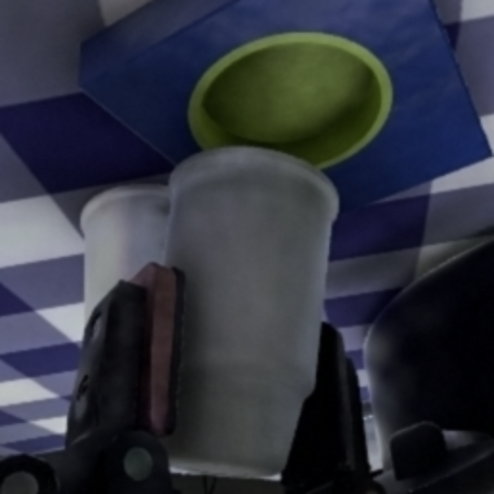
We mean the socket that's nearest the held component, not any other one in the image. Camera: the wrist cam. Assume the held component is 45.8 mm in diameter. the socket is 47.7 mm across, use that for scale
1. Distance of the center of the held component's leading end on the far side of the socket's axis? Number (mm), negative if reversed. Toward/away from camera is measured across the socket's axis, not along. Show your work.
Leading end at (254, 197), socket at (291, 114)
Gap along the axis ≈ 14.2 mm
Pushed straight in, it lands at (249, 155)
Its miss has a component of 35.0 px away from the camera
Scale that way ≈ 2.41 px/mm
Offset = 35.0 / 2.41 = 14.5 mm
Answer: 14.5
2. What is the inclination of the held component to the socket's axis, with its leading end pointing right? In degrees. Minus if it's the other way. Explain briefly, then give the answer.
Leading end at (254, 197)
50 mm back along its center line: (230, 379)
If it were straight, that would be at (275, 376)
The difference has a component of 45.1 px left
At about 4.33 px/mm, that's 45.1 / 4.33 = 10.4 mm
Its back end leans asin(10.4 / 50) = 12° that way, so its leading end points right
Answer: 12
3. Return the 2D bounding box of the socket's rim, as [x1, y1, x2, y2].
[199, 42, 381, 170]
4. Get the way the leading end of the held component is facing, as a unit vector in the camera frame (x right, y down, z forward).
[0.09, -0.88, 0.46]
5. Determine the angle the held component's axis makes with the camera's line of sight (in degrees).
58°
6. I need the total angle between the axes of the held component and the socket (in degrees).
12°
